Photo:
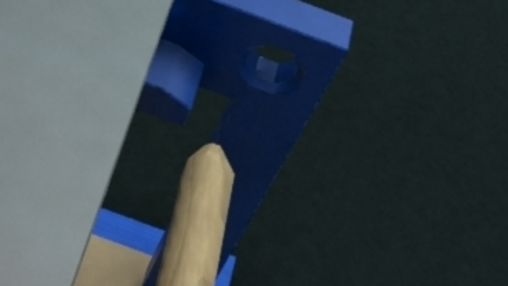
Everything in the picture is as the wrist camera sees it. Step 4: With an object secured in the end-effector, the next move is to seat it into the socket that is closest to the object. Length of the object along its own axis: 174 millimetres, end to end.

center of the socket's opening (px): (270,68)
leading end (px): (212,150)
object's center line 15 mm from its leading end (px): (200,210)
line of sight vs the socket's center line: 47.7 deg
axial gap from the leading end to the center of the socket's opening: 22 mm
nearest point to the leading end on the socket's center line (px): (246,163)
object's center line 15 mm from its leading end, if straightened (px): (192,222)
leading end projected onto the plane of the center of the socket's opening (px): (239,56)

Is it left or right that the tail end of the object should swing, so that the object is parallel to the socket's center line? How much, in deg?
2.8 deg left

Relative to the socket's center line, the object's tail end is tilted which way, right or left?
right

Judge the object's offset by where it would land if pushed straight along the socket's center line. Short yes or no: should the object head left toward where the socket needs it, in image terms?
No

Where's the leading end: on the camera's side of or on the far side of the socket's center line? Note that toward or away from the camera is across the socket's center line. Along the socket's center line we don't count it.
camera's side

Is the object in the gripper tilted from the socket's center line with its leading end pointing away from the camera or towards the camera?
away
